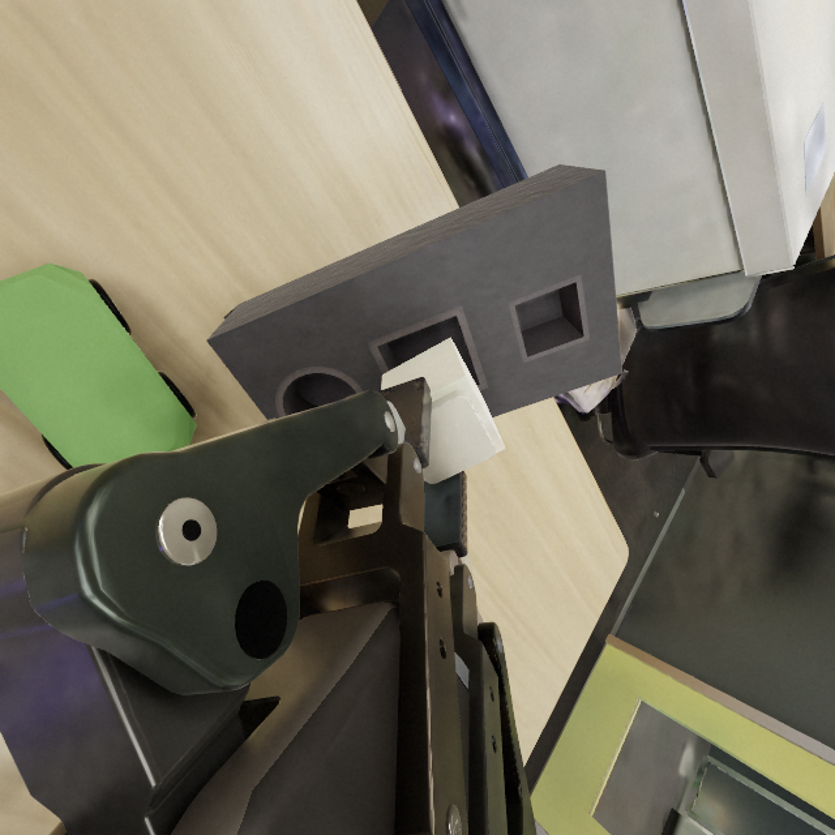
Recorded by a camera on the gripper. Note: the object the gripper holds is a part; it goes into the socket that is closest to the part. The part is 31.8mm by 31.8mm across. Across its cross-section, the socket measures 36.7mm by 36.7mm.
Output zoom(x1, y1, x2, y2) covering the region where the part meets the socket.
zoom(280, 260, 520, 500)
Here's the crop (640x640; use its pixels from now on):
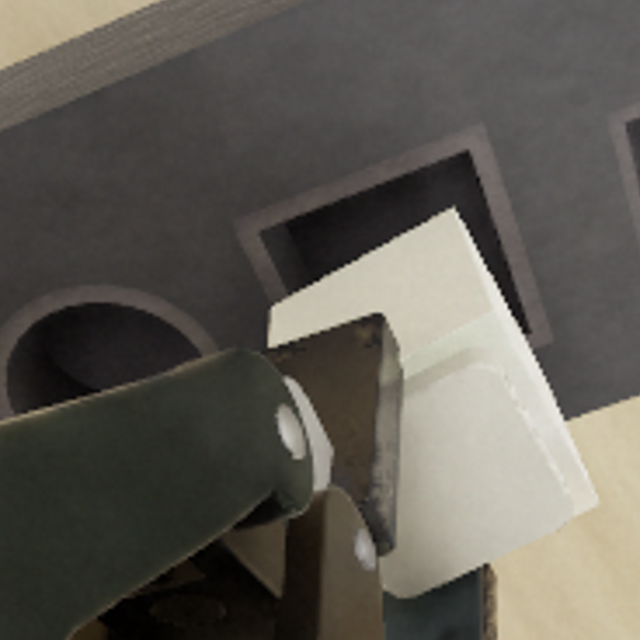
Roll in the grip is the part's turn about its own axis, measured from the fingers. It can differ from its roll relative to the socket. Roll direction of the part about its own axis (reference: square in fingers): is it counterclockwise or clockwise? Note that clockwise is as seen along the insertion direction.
counterclockwise
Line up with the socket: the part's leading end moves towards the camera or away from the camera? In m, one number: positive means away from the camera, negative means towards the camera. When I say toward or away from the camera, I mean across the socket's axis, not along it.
-0.0005
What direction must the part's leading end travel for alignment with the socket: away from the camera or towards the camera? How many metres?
towards, 0.0005 m
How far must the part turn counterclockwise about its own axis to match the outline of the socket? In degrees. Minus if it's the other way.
-8
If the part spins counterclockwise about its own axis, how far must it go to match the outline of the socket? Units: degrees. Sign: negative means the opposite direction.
-8
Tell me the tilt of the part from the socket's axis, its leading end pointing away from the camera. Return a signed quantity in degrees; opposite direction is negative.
6
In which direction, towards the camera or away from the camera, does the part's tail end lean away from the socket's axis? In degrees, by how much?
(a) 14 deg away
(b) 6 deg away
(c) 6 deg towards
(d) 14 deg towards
c
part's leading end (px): (409, 340)
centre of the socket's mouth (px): (400, 284)
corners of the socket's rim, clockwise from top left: (257, 231), (469, 149), (531, 333), (340, 401)
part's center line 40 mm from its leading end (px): (437, 476)
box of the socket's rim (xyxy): [257, 149, 531, 401]
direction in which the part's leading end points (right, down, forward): [-0.05, -0.49, 0.87]
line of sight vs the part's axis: 26 deg
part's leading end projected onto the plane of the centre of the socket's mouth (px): (399, 287)
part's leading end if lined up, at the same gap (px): (410, 337)
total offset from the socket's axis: 0.0005 m
